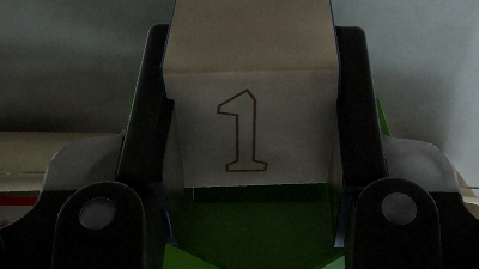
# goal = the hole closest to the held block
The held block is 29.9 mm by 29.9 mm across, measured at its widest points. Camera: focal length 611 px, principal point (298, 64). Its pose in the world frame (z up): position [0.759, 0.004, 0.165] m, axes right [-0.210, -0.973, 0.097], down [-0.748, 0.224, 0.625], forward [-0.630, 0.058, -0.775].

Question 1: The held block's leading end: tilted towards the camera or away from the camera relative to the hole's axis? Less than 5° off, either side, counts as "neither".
neither

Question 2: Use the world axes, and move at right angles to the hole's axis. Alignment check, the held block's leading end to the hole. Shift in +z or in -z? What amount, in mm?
-z, 4.5 mm

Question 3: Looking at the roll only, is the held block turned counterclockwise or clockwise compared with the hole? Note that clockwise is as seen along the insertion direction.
Clockwise

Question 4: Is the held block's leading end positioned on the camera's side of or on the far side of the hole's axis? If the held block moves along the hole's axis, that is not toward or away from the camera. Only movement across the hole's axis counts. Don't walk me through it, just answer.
Camera's side

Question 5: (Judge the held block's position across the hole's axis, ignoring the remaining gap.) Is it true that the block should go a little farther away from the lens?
Yes

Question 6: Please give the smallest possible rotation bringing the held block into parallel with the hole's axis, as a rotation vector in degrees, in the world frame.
[0, 0, -7]

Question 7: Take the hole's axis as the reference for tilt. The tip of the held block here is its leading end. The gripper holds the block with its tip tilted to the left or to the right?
The tip is tilted to the right.

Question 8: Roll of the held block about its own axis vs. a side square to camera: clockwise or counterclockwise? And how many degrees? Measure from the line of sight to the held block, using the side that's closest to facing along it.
Clockwise, 2.8°

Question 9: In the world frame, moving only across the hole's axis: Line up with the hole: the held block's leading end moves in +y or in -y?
-y

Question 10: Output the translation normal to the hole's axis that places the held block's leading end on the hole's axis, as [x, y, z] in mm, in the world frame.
[-0.7, -2.1, -4.5]

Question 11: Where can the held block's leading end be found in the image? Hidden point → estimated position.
(258, 132)

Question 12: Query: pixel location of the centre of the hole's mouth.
(264, 147)

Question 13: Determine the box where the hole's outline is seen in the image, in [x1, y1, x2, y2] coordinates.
[192, 100, 341, 203]

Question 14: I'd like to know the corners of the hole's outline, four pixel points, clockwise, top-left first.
(196, 100), (322, 103), (341, 202), (192, 203)

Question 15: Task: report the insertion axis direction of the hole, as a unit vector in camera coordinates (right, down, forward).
[-0.12, 0.78, 0.61]

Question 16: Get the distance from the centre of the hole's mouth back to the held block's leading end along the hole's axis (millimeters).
9.6 mm

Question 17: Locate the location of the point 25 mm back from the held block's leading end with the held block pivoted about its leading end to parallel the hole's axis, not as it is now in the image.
(269, 37)

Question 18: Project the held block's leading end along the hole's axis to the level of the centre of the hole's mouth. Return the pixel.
(255, 162)
